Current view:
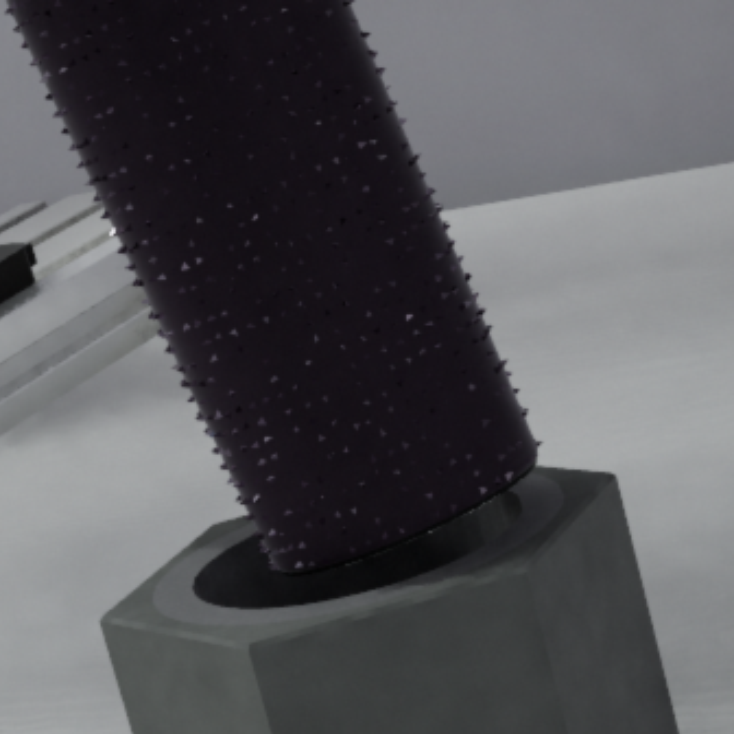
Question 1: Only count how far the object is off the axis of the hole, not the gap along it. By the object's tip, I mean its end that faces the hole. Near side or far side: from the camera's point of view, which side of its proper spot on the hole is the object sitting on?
Near side
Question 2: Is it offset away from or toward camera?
Toward
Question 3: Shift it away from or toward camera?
Away
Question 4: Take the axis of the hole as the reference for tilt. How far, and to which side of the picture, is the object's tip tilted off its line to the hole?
9° to the right
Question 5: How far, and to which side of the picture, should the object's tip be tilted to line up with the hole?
9° to the left
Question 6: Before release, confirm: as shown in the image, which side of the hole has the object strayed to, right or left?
Right
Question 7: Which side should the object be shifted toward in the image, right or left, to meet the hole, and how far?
Left, 7.1 mm
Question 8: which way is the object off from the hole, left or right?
right
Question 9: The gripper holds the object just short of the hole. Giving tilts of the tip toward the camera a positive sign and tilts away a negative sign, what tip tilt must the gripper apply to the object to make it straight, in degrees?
-6°
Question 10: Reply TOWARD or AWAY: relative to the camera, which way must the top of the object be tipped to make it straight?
TOWARD
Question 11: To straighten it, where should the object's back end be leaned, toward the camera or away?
It should be leaned toward the camera.
